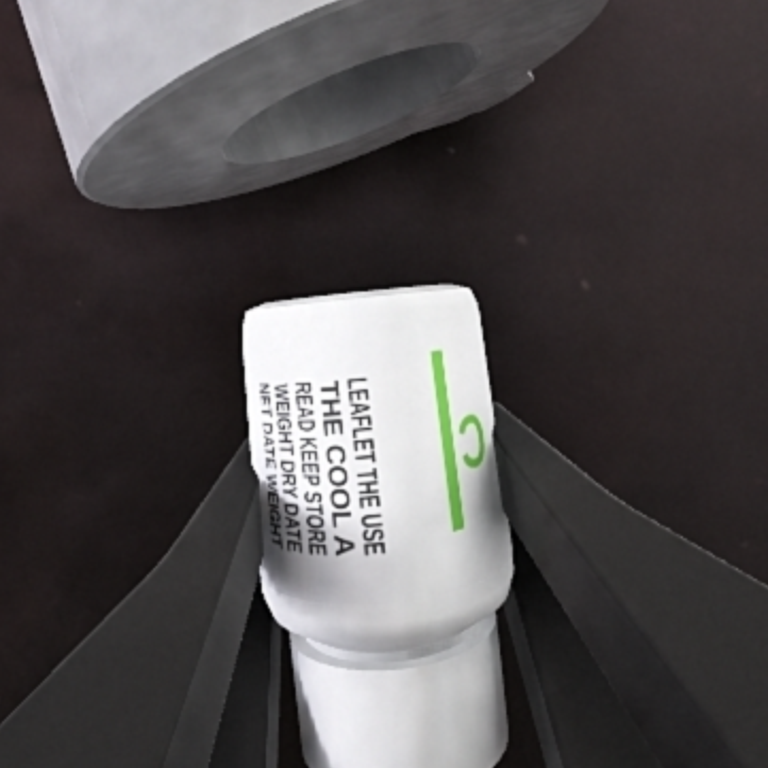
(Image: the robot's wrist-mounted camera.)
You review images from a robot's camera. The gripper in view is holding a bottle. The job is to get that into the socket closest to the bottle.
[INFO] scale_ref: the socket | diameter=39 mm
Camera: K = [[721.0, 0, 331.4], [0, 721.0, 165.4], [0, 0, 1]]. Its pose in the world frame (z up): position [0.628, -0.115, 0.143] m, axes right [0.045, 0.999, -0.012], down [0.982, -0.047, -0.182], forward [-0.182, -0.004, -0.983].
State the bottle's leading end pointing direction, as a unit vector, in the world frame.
[-1.00, -0.06, -0.02]
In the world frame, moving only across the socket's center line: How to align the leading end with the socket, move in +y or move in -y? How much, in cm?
+y, 0.82 cm
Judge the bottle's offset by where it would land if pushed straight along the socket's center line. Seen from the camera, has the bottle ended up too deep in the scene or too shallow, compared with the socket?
Too deep
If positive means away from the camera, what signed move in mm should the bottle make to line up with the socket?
-3.8 mm
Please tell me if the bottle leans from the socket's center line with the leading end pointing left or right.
Right
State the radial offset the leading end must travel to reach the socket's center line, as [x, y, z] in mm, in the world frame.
[-2.7, 8.2, 4.4]
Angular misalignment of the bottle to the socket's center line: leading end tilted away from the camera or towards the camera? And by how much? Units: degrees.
Away, 2°
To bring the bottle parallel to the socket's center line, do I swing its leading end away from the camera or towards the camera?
Towards
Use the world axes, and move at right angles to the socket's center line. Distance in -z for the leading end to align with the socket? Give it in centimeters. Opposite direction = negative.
-0.44
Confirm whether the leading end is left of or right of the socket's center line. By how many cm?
Left, 0.89 cm
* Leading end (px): (357, 294)
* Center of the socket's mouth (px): (352, 109)
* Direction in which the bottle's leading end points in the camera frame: [-0.10, -0.97, 0.20]
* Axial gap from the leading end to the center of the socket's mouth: 2.45 cm
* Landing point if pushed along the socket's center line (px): (297, 137)
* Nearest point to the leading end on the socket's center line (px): (416, 271)
